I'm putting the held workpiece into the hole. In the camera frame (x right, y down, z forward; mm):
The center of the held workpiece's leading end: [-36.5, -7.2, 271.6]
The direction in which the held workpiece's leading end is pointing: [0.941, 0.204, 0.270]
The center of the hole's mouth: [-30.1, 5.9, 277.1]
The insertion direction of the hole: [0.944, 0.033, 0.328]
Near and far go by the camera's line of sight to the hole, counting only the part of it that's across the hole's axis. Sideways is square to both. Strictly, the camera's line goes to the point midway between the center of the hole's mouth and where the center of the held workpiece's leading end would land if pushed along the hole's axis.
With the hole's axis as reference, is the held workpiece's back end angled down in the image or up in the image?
Up
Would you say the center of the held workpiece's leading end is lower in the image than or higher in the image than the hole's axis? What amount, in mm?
Higher, 12.9 mm
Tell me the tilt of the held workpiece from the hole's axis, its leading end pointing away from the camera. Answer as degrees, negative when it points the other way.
-3
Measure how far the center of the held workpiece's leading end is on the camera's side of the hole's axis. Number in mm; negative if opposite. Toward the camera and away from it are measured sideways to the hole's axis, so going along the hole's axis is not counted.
3.0
